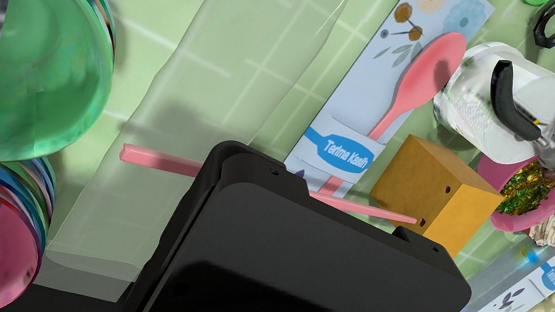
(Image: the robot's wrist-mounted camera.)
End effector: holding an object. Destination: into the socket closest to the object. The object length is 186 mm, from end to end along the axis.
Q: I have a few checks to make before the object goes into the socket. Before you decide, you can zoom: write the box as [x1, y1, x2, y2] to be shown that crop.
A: [340, 160, 440, 260]
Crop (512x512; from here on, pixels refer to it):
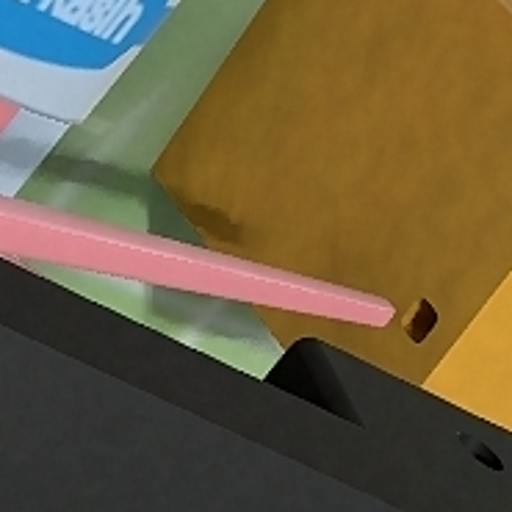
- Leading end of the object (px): [381, 312]
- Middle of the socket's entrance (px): [419, 320]
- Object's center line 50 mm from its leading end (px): [111, 247]
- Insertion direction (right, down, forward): [0.85, 0.25, 0.46]
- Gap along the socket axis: 10.4 mm
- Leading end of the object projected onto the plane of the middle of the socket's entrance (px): [440, 326]
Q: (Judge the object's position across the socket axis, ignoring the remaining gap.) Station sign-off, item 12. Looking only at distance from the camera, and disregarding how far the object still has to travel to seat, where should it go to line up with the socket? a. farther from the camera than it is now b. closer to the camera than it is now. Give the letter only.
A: a
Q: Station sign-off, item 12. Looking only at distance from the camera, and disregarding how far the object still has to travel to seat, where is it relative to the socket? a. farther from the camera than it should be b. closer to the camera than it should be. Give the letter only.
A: b
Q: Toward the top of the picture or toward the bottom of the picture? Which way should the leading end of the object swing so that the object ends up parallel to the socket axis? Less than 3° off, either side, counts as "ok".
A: ok
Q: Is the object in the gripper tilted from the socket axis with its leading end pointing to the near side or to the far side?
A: Far side
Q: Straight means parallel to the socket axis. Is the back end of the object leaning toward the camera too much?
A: Yes
